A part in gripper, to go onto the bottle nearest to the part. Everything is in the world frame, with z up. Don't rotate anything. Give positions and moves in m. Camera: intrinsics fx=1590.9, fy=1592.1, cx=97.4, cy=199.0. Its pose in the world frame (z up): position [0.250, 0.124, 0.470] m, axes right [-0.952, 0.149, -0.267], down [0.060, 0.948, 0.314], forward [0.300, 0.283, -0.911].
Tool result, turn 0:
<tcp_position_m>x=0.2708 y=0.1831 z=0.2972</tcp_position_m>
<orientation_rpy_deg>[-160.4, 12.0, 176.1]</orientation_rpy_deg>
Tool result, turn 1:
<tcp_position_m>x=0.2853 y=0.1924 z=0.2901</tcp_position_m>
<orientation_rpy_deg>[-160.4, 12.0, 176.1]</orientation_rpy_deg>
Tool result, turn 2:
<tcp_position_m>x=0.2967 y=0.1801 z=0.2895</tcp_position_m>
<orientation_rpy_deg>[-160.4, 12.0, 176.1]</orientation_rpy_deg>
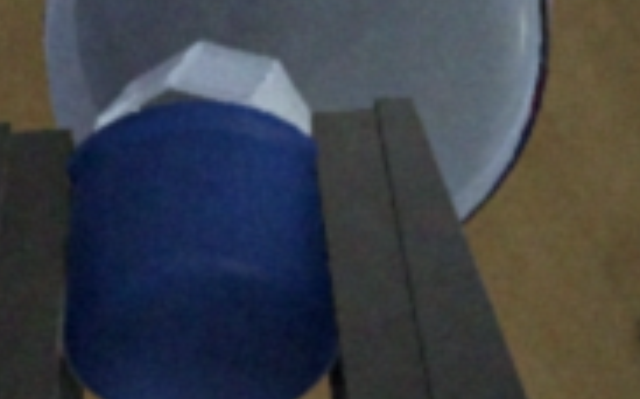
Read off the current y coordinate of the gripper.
0.1801 m
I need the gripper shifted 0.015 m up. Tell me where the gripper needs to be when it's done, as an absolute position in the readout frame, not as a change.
x=0.2967 y=0.1801 z=0.3045
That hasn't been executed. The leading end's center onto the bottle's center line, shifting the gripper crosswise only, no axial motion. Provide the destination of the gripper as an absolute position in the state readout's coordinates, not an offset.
x=0.2998 y=0.1803 z=0.2895
